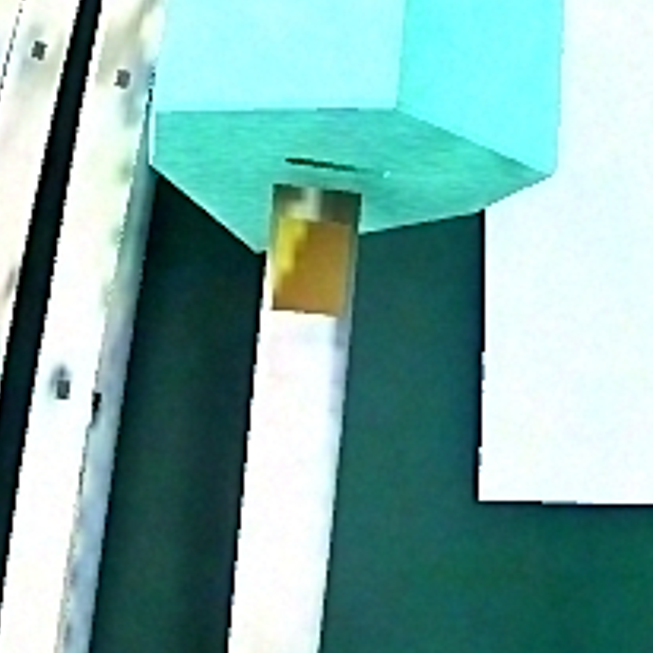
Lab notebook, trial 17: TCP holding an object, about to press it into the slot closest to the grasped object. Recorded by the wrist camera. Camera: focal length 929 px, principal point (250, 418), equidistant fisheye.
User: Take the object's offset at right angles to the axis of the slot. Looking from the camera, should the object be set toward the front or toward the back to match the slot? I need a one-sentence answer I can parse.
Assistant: It should be set toward the front.
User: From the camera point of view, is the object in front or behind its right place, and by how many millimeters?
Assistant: Behind, 6 mm
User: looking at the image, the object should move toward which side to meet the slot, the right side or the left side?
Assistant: the right side
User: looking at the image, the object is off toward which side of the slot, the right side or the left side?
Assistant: the left side
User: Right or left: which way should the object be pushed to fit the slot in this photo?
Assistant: It should be pushed to the right.
